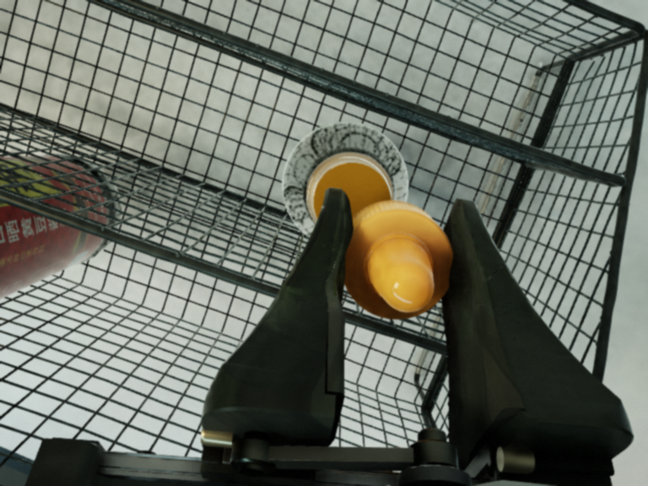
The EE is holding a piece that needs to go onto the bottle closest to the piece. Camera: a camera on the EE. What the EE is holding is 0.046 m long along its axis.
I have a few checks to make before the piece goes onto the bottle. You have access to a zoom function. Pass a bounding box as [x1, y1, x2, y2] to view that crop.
[240, 150, 500, 410]
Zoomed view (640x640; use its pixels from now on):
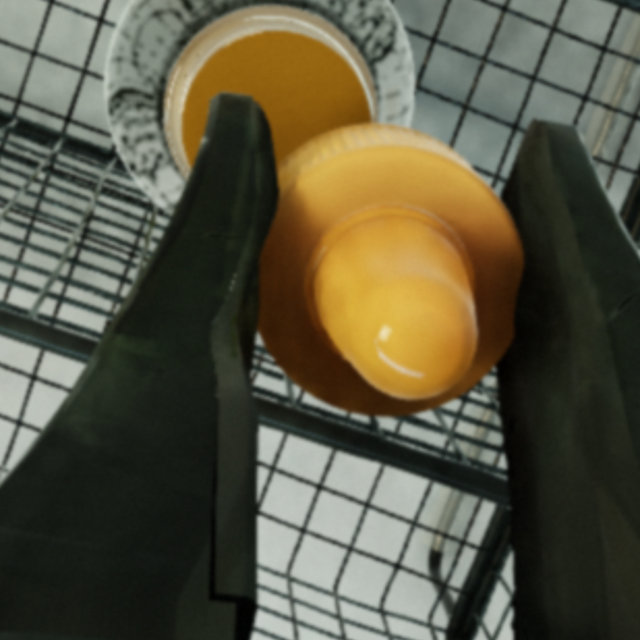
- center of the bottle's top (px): (276,127)
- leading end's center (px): (372,251)
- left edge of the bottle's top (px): (180,127)
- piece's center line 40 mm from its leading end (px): (410,332)
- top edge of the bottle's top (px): (277,30)
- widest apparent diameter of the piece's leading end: 259 px
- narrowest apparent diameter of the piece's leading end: 251 px
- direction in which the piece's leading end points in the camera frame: [0.03, -0.17, 0.99]
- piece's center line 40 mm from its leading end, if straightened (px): (421,332)
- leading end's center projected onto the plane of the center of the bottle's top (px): (355,223)
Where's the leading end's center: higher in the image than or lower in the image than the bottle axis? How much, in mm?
lower, 12.9 mm
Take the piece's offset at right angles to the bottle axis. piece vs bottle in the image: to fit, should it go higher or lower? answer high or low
high
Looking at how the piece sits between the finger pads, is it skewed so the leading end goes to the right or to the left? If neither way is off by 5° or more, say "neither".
neither
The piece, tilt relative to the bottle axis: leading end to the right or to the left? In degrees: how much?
right, 1°
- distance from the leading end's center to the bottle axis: 16.8 mm
